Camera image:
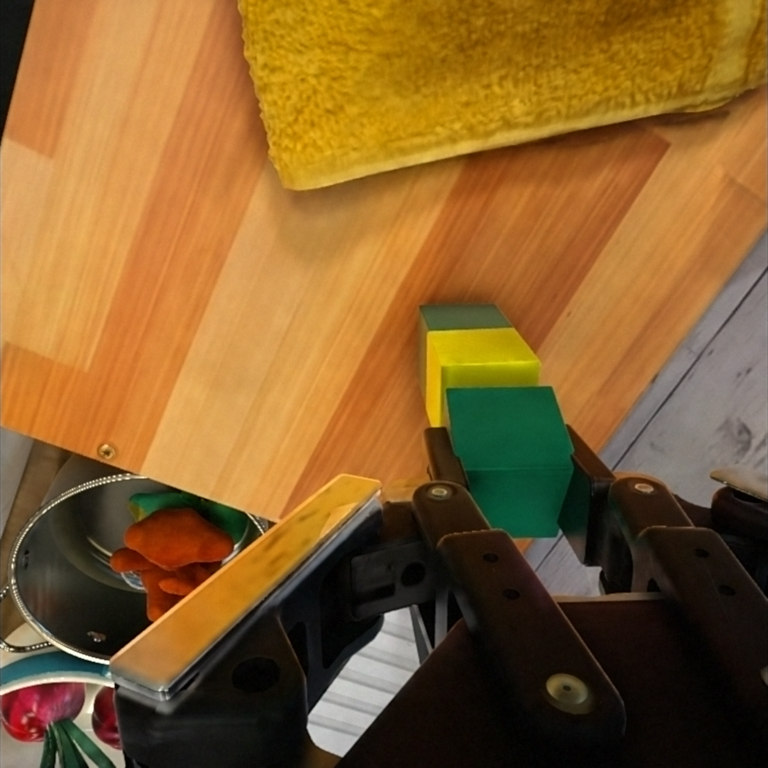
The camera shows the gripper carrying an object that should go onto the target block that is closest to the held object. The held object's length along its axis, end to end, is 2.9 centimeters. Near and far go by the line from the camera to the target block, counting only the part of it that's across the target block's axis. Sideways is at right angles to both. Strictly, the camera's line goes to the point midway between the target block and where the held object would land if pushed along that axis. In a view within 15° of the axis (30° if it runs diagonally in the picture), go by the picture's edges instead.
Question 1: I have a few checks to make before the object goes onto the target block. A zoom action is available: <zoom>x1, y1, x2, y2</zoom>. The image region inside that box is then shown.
<zoom>350, 280, 620, 550</zoom>
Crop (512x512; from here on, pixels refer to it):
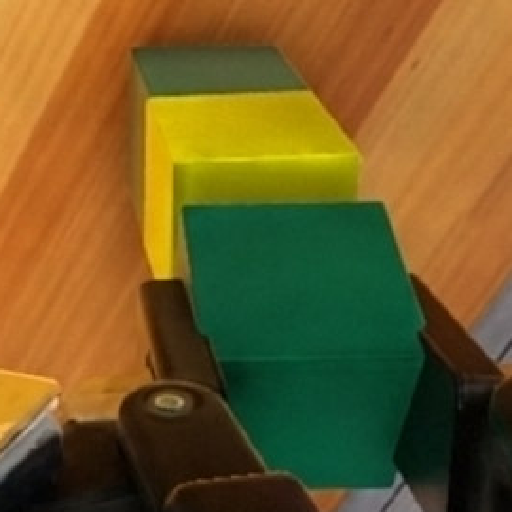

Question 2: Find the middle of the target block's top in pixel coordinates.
[263, 244]

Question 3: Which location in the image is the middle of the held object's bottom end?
[271, 271]

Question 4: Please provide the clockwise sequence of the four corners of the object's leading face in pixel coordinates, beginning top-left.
[180, 202], [384, 198], [351, 333], [169, 337]

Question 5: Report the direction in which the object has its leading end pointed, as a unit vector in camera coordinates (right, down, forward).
[-0.02, -0.67, 0.74]

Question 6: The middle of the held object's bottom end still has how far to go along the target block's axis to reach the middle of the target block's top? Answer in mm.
7.5 mm

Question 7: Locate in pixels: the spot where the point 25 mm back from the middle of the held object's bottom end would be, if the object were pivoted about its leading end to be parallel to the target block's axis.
[316, 363]

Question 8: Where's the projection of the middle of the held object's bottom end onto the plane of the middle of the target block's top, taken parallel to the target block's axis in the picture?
[259, 248]

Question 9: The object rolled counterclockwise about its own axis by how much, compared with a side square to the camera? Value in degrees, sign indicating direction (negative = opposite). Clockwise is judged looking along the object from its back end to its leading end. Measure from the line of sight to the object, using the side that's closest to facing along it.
-14.7

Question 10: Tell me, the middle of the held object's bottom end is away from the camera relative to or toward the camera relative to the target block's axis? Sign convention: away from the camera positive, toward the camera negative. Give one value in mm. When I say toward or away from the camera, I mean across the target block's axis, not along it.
+0.3

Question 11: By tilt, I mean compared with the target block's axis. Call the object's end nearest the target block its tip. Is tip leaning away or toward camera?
toward

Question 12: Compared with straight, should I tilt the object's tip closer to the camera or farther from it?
Farther from the camera.
